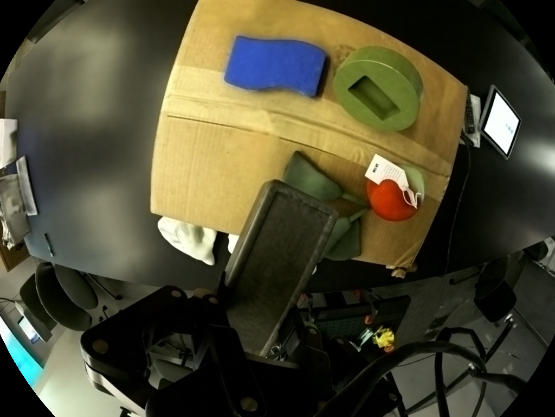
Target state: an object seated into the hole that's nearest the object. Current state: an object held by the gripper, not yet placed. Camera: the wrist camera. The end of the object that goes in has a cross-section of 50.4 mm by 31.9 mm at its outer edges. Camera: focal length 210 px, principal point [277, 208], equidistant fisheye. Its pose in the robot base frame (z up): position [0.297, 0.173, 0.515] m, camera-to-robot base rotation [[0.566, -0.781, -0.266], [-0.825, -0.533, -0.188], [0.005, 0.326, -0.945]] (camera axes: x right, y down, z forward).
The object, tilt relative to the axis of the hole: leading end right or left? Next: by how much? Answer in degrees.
Left, 7°
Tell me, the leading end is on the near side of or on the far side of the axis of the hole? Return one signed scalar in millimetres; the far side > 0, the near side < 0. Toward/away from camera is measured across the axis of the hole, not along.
-18.7
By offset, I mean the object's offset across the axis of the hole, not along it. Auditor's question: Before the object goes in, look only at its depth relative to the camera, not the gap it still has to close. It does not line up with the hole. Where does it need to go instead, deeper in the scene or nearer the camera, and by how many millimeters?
Deeper in the scene, 18.7 mm
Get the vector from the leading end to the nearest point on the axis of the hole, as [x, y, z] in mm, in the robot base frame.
[-5.3, -19.9, -12.1]
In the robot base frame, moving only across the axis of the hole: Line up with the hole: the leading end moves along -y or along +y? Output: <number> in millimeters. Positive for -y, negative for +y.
19.9
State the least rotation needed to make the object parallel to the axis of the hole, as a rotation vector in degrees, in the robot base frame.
[-4, 5, -8]
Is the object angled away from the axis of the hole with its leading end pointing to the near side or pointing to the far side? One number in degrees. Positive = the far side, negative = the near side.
-8
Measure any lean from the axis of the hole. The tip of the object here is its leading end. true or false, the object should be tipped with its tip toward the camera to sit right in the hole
false
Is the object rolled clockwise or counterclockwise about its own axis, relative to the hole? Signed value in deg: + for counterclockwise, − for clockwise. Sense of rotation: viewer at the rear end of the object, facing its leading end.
0
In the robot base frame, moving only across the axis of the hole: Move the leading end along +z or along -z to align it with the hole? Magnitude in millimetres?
-z, 12.1 mm
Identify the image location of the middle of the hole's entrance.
[374, 99]
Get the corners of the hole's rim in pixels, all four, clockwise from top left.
[346, 89], [365, 74], [402, 111], [381, 121]
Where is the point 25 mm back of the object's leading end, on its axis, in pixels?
[286, 228]
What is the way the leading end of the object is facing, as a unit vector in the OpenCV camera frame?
[0.40, -0.92, 0.02]
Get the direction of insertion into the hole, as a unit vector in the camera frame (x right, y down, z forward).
[0.52, -0.85, 0.13]
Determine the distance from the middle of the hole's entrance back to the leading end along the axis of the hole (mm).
127.9 mm
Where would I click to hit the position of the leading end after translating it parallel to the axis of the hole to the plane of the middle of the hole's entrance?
[367, 79]
